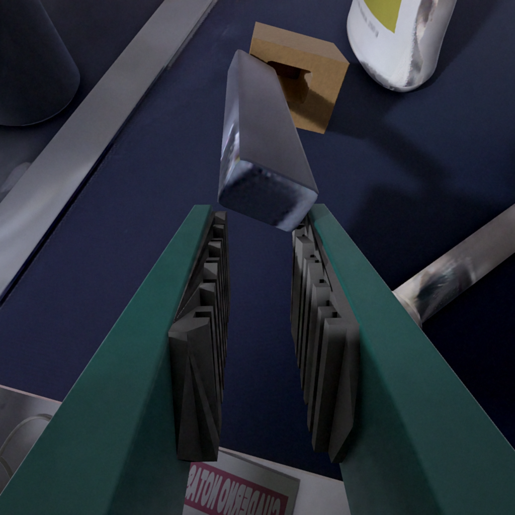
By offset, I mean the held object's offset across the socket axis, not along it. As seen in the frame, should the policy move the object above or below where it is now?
Below
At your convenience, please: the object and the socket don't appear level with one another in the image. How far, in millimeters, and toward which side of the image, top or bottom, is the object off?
Toward the top, 5 mm
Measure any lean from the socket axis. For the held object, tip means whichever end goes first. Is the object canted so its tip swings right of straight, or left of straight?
Left
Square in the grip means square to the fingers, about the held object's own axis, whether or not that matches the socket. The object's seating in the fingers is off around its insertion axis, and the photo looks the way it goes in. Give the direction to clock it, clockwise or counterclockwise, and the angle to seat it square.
counterclockwise, 27°
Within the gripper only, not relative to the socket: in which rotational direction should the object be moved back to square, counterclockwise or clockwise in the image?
Counterclockwise
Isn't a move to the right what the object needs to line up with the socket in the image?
Yes
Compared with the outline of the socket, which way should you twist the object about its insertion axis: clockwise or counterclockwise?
Twist it counterclockwise.
